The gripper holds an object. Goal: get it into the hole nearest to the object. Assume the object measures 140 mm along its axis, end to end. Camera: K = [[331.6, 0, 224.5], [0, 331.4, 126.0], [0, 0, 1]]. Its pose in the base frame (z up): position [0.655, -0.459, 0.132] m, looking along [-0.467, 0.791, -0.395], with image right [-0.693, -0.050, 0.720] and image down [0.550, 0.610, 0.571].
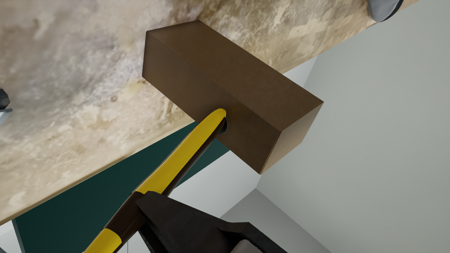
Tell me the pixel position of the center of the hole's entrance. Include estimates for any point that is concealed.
[218, 122]
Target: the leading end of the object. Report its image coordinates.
[222, 112]
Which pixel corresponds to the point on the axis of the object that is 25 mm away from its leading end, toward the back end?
[198, 140]
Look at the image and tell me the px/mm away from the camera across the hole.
1.3
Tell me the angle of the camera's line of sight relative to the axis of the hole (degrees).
49.1
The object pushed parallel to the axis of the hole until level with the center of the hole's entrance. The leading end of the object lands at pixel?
[225, 111]
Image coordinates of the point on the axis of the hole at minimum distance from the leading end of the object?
[215, 124]
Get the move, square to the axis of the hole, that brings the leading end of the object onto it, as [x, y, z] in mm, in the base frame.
[2.5, 8.8, -2.1]
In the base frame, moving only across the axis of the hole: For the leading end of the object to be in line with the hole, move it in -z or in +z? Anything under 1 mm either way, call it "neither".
-z
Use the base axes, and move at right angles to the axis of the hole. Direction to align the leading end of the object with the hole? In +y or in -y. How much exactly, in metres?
0.0088 m +y
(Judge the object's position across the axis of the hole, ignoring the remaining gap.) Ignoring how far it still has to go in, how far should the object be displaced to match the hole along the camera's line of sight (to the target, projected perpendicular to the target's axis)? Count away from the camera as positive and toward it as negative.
+8.8 mm
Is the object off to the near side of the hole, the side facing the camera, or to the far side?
near
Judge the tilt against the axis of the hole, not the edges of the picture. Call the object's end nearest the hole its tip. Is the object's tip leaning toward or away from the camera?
It's leaning away from the camera.
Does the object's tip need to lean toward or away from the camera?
It needs to lean toward the camera.
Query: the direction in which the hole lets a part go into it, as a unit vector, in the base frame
[-0.96, 0.27, 0.00]
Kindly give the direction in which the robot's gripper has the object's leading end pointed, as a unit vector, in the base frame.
[-0.92, 0.27, -0.29]
